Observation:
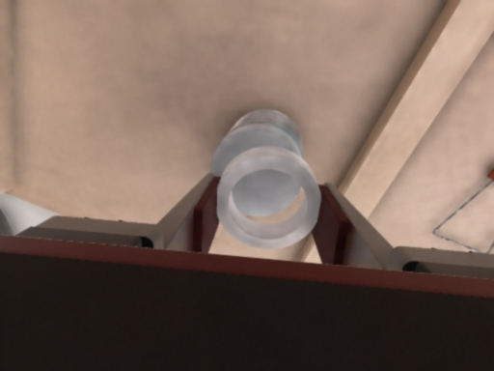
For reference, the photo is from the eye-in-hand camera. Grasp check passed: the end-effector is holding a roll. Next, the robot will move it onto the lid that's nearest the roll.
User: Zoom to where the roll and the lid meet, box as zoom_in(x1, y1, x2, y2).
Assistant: zoom_in(160, 60, 370, 270)
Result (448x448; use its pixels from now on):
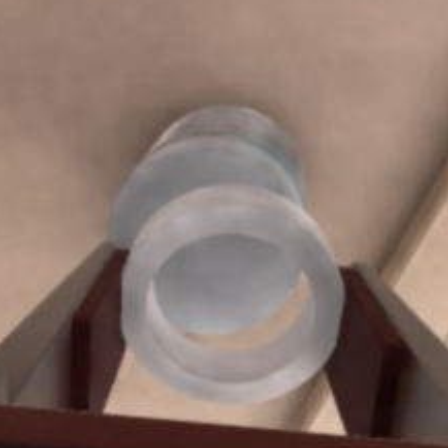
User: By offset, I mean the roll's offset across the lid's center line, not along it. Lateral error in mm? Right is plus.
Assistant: 7.9 mm
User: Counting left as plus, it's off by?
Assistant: -7.9 mm
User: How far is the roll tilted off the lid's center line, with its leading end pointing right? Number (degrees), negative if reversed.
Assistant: -4
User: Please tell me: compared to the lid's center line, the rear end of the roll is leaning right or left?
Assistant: right
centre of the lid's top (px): (203, 248)
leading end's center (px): (230, 283)
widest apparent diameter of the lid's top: 202 px
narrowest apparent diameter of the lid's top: 181 px
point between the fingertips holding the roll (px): (228, 308)
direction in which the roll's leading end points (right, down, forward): [0.07, -0.43, 0.90]
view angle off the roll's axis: 27°
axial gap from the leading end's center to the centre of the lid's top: 17.6 mm
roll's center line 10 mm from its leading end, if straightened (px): (226, 305)
